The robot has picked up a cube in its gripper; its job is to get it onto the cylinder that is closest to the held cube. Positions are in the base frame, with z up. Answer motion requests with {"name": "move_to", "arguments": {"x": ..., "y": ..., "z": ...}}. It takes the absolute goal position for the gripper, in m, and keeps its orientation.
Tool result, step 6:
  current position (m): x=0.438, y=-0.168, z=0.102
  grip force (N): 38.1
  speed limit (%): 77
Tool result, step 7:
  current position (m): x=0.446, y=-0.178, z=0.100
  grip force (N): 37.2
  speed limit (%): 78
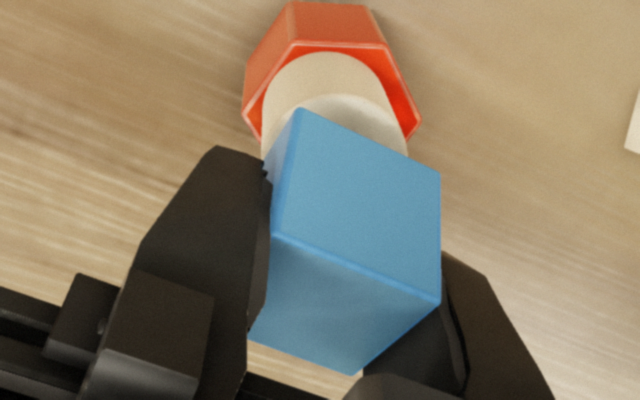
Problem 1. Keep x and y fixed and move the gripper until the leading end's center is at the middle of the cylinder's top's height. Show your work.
Now at x=0.446, y=-0.178, z=0.100
Move by x=0.000, y=0.000, z=-0.010
x: 0.446 + 0.000 = 0.446
y: -0.178 + 0.000 = -0.178
z: 0.100 - 0.010 = 0.090
So: {"name": "move_to", "arguments": {"x": 0.446, "y": -0.178, "z": 0.090}}
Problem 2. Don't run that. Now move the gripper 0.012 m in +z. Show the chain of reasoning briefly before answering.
Now at x=0.446, y=-0.178, z=0.100
Move by x=0.000, y=0.000, z=0.012
x: 0.446 + 0.000 = 0.446
y: -0.178 + 0.000 = -0.178
z: 0.100 + 0.012 = 0.112
So: {"name": "move_to", "arguments": {"x": 0.446, "y": -0.178, "z": 0.112}}
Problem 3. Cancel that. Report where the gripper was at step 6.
x=0.438, y=-0.168, z=0.102
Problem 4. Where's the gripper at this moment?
x=0.446, y=-0.178, z=0.100
